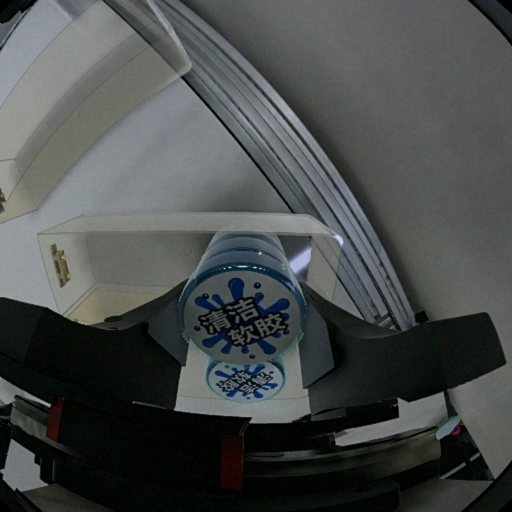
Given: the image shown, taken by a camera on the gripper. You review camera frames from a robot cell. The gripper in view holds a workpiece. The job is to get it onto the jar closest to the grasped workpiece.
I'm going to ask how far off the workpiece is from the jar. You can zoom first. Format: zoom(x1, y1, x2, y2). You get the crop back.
zoom(190, 180, 360, 350)
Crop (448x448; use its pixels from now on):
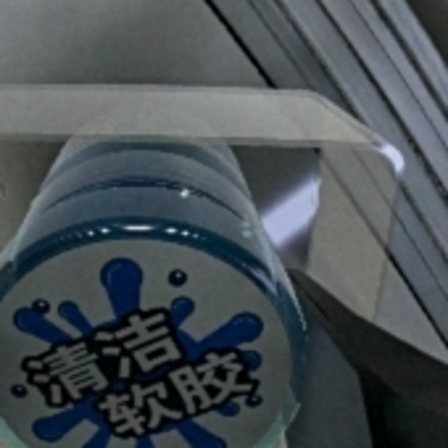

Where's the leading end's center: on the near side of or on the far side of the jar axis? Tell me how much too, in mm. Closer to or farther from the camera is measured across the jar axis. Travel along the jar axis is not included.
Near side, 3.1 mm

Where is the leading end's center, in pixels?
(138, 335)

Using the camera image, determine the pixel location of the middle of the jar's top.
(139, 311)

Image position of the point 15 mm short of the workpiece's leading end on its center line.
(136, 378)

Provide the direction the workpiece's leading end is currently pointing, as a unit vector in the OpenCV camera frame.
[-0.02, -0.35, 0.94]

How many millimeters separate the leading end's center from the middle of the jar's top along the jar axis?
14.5 mm

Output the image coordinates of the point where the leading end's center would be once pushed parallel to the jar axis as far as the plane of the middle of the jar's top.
(141, 300)
